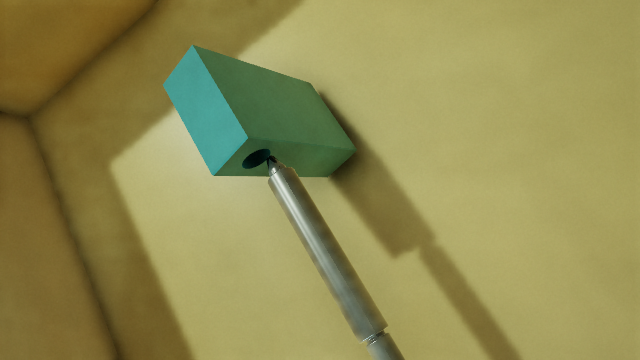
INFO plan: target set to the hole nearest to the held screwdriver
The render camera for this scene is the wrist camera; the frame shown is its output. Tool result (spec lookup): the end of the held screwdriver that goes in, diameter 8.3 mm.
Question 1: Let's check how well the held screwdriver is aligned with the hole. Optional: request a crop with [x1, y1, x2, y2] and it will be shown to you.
[210, 120, 350, 260]
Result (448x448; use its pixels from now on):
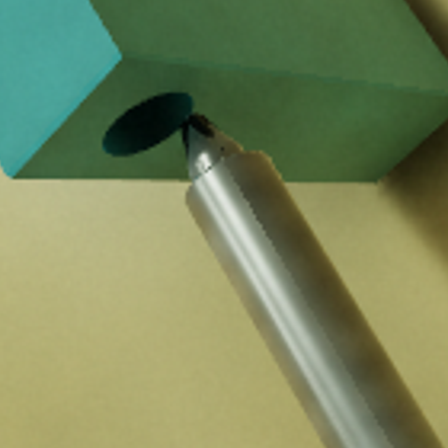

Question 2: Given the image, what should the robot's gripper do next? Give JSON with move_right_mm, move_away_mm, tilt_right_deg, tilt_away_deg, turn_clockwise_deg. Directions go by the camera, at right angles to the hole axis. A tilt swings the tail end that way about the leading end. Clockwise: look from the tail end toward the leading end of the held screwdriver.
{"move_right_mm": -3.5, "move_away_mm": 2.2, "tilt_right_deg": 1, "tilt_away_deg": 1, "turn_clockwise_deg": 0}
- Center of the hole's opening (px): (148, 124)
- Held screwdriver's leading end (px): (188, 116)
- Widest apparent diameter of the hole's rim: 103 px
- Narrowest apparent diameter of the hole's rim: 45 px
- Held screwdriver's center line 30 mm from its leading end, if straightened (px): (362, 401)
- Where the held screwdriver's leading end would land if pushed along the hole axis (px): (176, 95)
